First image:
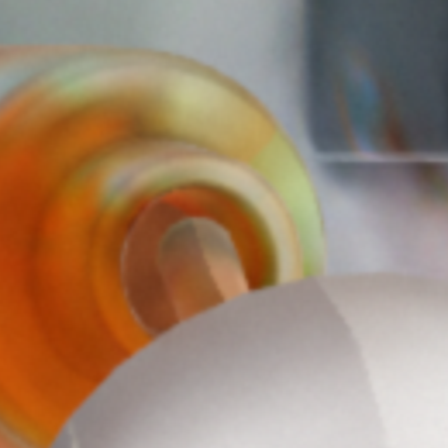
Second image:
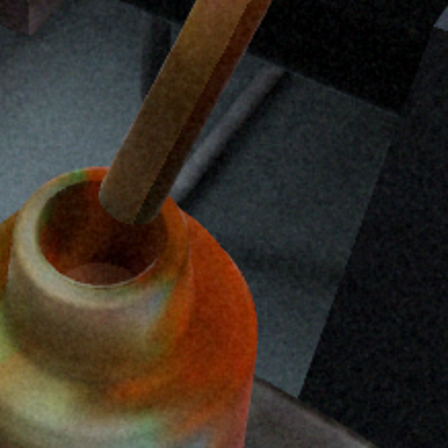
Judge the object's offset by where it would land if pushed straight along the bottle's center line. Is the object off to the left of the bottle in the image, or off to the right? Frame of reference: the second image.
It's off to the right.

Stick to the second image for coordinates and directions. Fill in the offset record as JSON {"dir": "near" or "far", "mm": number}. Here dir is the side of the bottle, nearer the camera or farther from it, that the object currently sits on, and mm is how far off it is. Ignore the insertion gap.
{"dir": "near", "mm": 2}

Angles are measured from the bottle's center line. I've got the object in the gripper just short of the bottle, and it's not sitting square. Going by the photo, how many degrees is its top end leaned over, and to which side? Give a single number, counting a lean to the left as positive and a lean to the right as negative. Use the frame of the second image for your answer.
-14°

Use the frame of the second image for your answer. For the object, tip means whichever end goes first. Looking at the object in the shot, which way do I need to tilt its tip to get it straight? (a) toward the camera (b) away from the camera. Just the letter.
b

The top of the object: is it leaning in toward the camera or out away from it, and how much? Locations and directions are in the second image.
Out away from the camera, 9 degrees
